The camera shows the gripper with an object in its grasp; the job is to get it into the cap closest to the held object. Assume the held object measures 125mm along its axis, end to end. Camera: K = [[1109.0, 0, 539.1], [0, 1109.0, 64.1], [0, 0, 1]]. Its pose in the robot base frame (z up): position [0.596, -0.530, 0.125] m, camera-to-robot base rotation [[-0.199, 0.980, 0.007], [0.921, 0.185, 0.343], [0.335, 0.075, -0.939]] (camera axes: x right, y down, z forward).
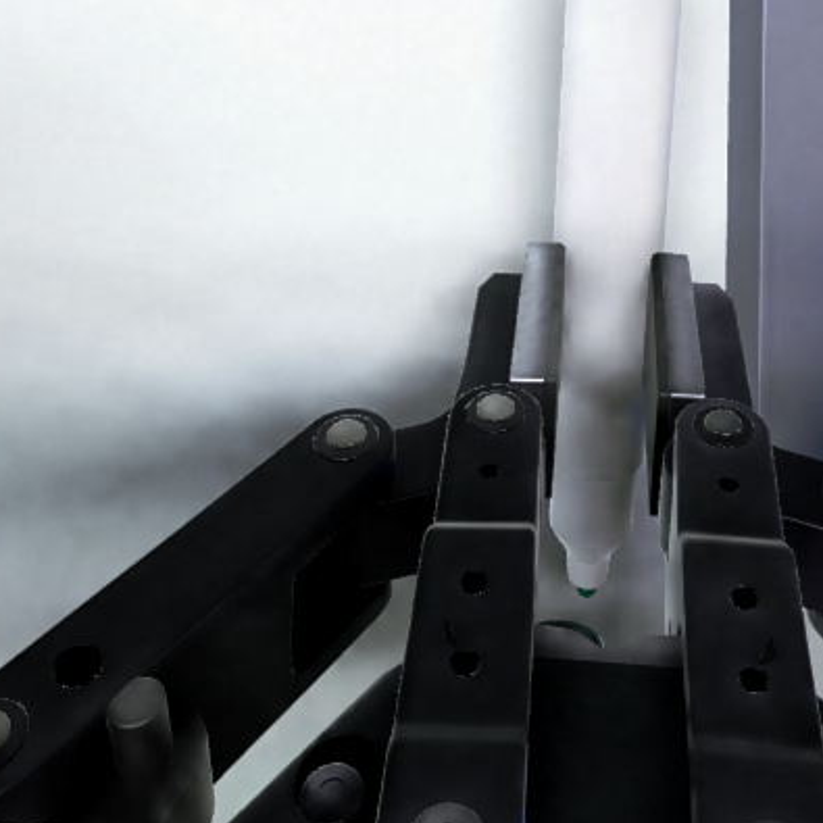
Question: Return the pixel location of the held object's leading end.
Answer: (586, 594)
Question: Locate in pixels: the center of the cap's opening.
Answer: (558, 645)
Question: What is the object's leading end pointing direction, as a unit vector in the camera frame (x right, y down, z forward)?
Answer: [-0.04, 0.96, 0.27]
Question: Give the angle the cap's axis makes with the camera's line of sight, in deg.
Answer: 58°
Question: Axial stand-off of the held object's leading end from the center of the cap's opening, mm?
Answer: 9.9 mm
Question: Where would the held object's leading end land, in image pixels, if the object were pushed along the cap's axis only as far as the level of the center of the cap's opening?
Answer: (587, 646)
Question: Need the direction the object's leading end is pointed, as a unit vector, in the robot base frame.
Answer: [0.95, 0.23, -0.19]
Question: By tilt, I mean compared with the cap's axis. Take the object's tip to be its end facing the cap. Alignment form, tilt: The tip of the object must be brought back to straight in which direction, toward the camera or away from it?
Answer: The tip must be brought back 11° toward the camera.
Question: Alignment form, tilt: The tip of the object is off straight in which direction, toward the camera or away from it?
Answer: The tip is off straight by 11° away from the camera.
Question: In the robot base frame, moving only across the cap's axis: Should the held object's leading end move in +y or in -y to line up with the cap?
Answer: -y
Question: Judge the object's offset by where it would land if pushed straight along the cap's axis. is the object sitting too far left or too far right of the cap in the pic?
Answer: too far right
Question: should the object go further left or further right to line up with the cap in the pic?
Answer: further left
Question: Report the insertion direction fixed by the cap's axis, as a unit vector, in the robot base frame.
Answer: [0.97, 0.23, 0.01]
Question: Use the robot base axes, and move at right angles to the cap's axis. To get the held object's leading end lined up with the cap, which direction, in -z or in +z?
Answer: -z
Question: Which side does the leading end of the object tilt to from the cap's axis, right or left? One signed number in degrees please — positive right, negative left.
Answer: -4
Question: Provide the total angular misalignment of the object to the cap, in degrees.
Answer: 11°
